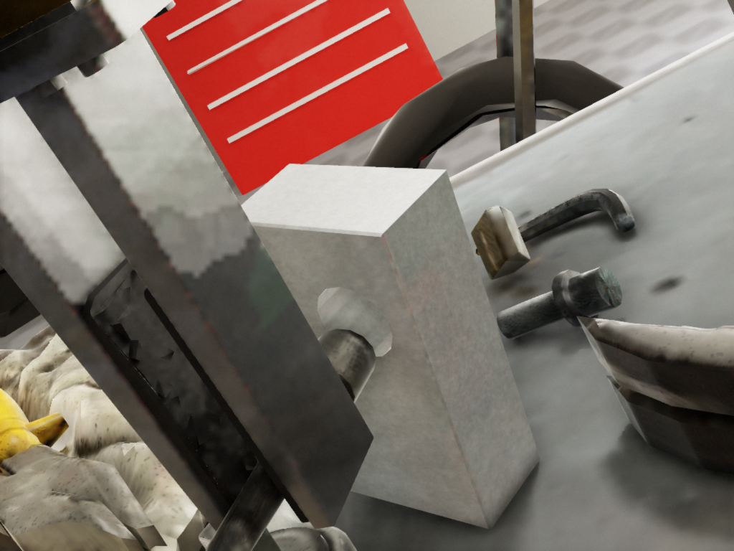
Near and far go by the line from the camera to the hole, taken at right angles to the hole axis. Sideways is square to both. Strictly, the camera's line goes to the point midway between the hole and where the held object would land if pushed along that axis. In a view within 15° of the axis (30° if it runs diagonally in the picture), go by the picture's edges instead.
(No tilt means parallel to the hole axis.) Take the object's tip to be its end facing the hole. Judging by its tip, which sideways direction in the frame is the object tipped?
Left
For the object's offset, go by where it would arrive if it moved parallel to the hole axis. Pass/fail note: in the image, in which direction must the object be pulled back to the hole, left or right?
Left
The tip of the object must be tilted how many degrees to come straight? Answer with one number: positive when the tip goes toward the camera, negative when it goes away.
+18°
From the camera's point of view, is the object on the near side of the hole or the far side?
The far side.
